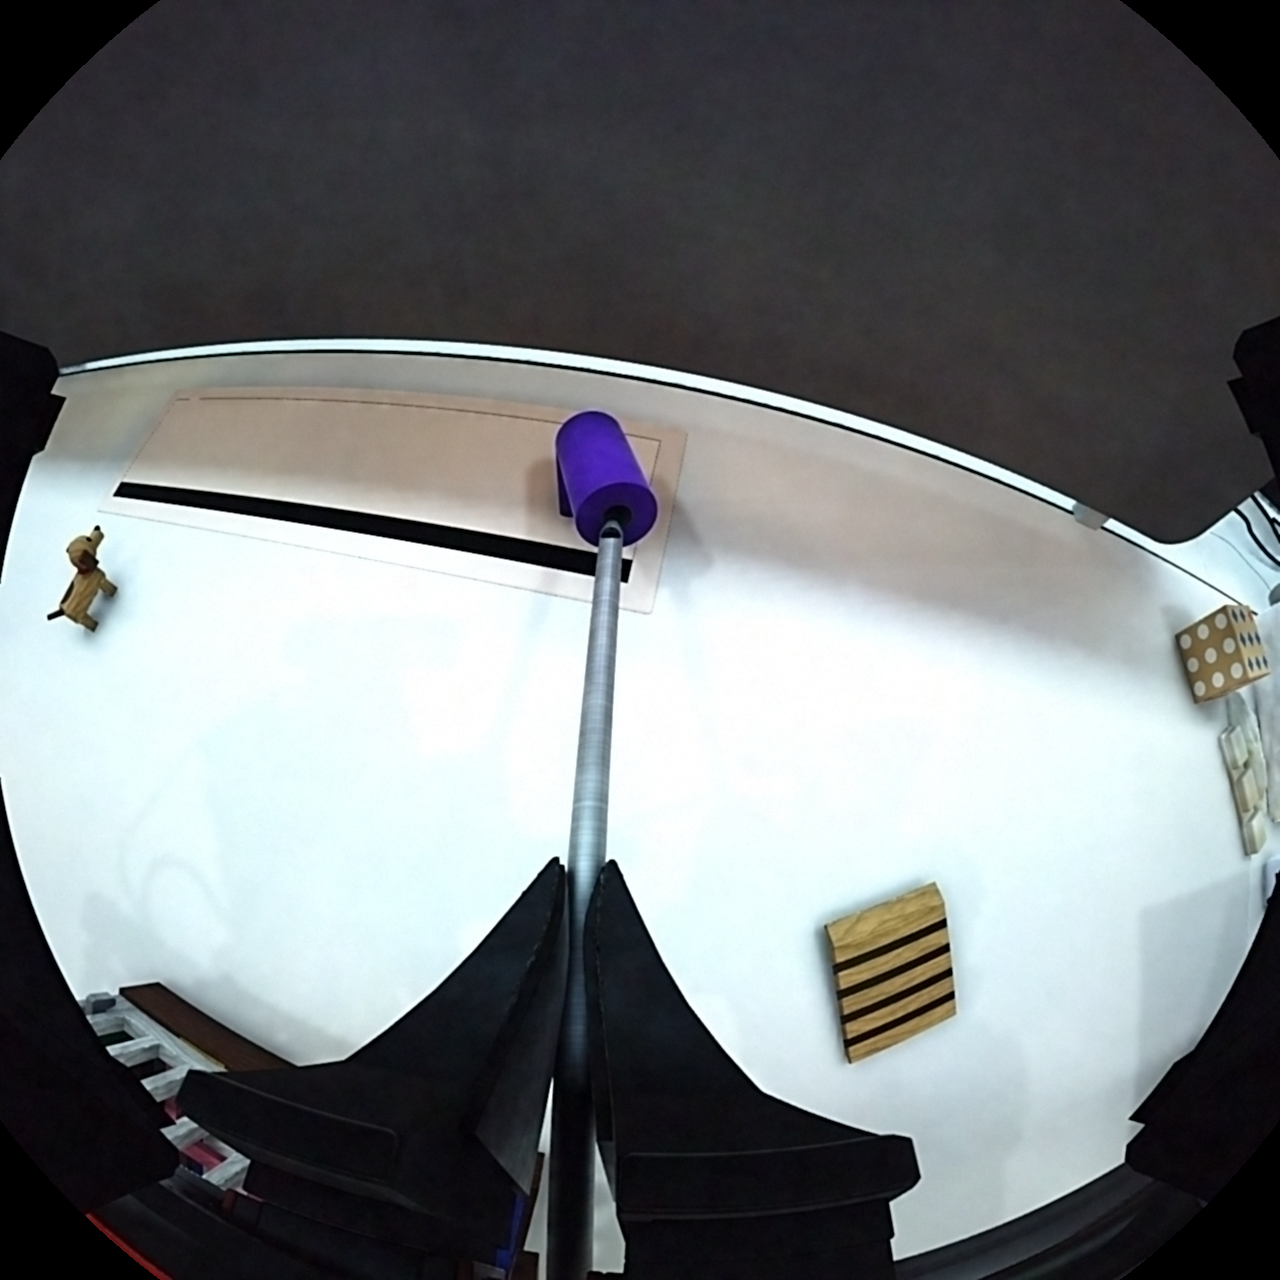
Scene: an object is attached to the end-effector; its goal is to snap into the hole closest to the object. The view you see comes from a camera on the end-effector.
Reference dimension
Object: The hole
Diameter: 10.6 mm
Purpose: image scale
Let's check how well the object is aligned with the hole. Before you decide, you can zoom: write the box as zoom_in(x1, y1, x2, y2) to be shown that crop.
zoom_in(570, 490, 670, 590)
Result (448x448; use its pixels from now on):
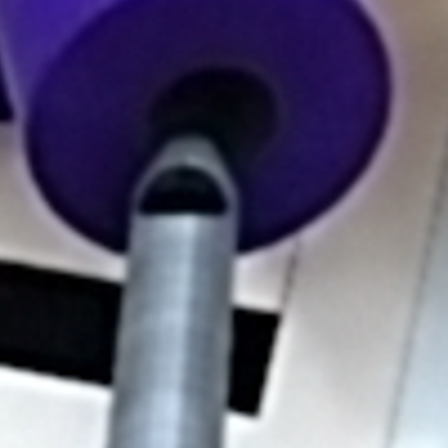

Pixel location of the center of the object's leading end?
(190, 157)

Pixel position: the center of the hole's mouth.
(212, 121)

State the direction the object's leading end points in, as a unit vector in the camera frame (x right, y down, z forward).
[0.01, -0.72, 0.69]

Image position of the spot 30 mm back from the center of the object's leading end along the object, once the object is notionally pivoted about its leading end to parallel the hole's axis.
(281, 416)

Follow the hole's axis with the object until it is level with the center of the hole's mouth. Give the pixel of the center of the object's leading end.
(187, 148)

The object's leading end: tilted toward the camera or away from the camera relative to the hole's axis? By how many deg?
Away, 7 degrees

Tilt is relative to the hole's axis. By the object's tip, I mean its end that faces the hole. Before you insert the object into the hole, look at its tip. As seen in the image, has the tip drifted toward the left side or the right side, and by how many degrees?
The right side, 13 degrees

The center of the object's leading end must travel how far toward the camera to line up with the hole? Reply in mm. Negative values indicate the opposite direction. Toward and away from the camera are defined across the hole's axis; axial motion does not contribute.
2

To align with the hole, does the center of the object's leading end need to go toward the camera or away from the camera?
Toward
